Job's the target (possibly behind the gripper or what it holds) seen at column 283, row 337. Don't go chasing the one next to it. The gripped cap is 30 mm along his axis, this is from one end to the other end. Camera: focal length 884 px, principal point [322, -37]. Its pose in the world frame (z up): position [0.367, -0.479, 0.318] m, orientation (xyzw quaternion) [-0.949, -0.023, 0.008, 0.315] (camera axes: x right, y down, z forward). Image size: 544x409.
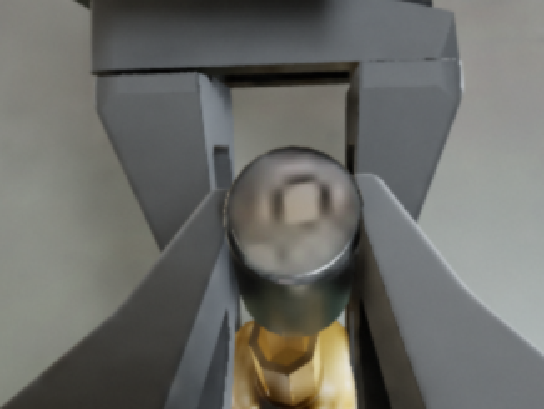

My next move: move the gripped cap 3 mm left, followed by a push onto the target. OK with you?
No. Tilt the gripped cap's upper end 3 deg toward the top of the picture, pivoting on its lower end. Then make that move, and slide it straight on.
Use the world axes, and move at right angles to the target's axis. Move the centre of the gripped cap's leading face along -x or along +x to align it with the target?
-x
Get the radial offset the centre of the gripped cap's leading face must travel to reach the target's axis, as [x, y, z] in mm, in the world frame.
[-2.9, 0.4, 0.0]
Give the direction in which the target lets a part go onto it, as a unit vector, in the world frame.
[0.00, 0.00, -1.00]
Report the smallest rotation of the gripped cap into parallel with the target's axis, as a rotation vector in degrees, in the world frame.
[-3, -1, 0]
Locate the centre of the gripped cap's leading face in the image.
[295, 278]
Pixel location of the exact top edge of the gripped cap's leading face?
[296, 221]
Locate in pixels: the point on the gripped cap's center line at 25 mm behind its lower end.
[294, 222]
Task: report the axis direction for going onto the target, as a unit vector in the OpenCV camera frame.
[0.00, 0.60, 0.80]
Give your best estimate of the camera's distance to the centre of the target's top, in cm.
16.2 cm
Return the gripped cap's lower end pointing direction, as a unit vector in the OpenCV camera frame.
[-0.02, 0.55, 0.83]
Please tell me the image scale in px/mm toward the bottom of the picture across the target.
6.3
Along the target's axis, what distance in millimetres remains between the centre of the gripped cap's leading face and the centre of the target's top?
Unclear when looking along the axis: about 31 to 48 mm. A look from the side would settle it.
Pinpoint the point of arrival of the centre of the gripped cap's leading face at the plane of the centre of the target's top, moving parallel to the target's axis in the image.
[300, 340]
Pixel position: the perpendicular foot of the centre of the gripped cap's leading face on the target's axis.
[275, 274]
